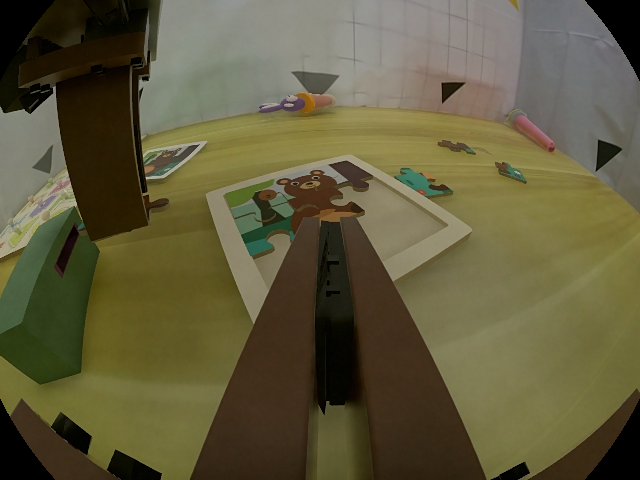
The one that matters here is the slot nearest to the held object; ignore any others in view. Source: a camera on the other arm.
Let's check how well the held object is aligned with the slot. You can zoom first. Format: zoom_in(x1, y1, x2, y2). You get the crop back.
zoom_in(0, 140, 210, 350)
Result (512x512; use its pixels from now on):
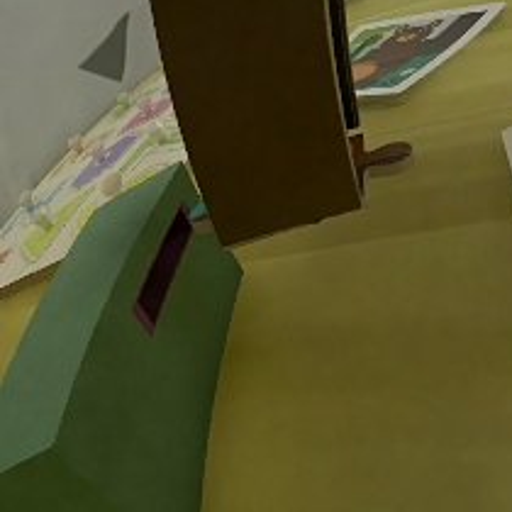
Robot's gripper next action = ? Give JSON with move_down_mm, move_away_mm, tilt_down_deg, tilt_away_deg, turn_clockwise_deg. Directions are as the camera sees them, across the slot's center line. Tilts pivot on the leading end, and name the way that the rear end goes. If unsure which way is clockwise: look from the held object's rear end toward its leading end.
{"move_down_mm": 5.0, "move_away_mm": 0.7, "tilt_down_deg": -6, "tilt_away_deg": -8, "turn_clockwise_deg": 0}
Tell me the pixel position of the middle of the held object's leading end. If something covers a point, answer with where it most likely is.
(192, 220)
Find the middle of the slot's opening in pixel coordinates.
(166, 261)
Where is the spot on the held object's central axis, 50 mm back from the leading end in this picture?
(413, 153)
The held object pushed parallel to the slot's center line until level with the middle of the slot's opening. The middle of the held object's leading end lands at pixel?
(156, 238)
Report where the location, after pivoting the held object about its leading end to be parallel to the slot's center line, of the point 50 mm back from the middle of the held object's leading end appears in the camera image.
(404, 126)
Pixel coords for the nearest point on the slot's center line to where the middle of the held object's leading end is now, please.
(202, 243)
